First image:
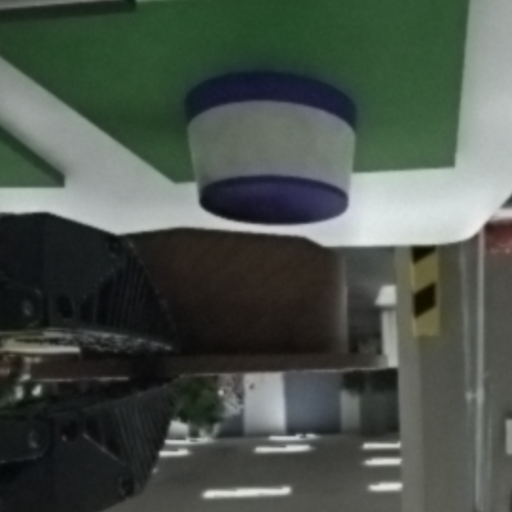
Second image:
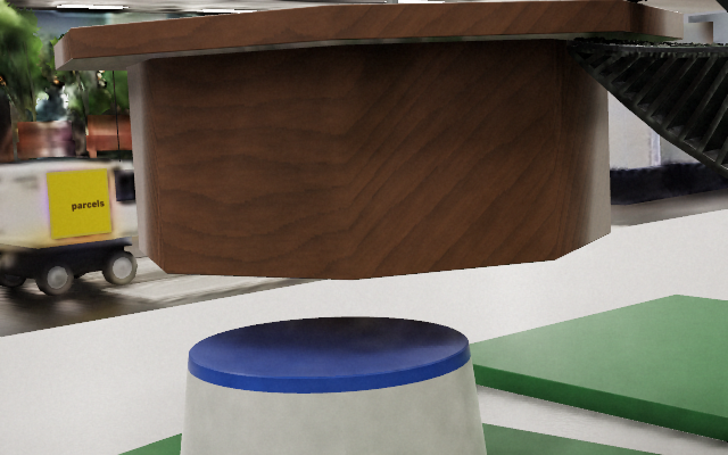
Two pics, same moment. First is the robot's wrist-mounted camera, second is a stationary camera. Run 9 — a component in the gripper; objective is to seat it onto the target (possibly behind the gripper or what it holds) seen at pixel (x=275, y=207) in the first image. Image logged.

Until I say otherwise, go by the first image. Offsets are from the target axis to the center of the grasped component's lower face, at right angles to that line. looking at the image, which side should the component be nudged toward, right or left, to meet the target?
right
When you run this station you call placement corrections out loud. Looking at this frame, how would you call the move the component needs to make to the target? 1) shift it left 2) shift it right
2
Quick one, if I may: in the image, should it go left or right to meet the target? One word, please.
right
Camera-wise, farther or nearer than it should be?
Farther
